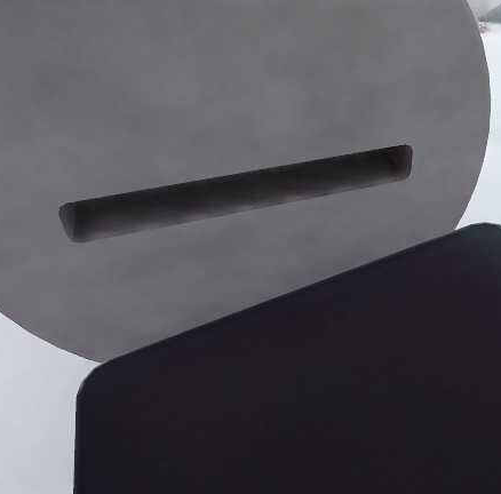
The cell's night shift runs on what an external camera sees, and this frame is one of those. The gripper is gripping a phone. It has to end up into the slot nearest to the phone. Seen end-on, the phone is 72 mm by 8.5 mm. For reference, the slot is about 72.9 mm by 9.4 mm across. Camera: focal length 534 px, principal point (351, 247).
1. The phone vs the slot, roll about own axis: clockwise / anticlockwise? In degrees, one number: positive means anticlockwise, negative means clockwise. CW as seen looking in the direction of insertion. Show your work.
Across its leading end, its midline runs from (97, 378) to (486, 231)
Matched to the slot, that would run from (83, 355) to (483, 255)
So it's rolled about 9° anticlockwise
Answer: 9
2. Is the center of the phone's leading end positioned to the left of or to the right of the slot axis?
right
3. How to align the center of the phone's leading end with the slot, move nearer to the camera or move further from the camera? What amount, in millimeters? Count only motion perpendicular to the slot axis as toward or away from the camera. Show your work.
Leading end at (305, 299), slot at (253, 190)
Gap along the axis ≈ 33.1 mm
Pushed straight in, it lands at (260, 195)
Its miss has a component of 7.4 px further from the camera
Scale that way ≈ 4.03 px/mm
Offset = 7.4 / 4.03 = 1.8 mm
Answer: nearer, 1.8 mm
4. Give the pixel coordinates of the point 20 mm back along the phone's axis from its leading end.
(346, 395)
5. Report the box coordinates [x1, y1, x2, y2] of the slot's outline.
[59, 146, 412, 239]
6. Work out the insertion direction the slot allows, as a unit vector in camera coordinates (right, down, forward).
[-0.35, -0.59, 0.73]
